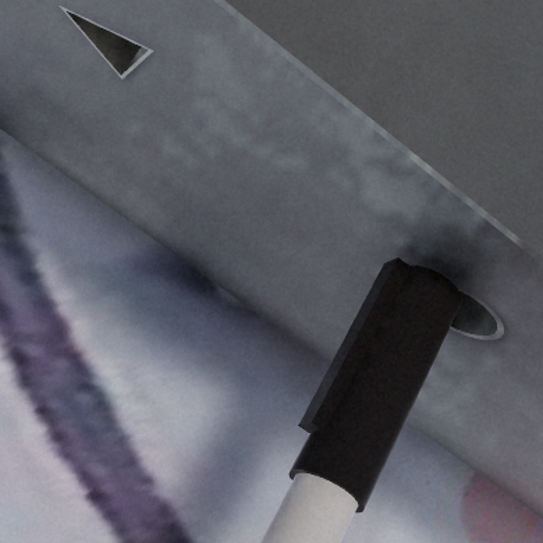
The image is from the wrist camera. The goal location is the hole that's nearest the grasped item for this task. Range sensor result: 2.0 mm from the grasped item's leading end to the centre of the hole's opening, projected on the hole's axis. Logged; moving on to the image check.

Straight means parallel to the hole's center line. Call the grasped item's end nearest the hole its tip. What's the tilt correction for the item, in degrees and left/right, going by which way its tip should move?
3° right
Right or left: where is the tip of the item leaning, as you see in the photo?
left
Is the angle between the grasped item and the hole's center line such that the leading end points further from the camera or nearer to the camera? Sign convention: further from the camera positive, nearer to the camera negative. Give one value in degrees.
5
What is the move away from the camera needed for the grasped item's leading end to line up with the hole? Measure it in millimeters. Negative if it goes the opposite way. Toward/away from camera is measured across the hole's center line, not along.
9.5
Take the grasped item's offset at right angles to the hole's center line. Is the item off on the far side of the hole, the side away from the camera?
No
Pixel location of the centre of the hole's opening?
[447, 303]
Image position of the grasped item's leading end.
[426, 279]
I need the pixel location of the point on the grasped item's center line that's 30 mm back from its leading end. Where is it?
[334, 461]
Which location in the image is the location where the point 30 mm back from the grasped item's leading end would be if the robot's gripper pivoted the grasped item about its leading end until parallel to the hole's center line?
[322, 460]
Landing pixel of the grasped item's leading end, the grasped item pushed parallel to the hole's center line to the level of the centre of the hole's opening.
[433, 267]
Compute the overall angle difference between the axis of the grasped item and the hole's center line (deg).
6 degrees
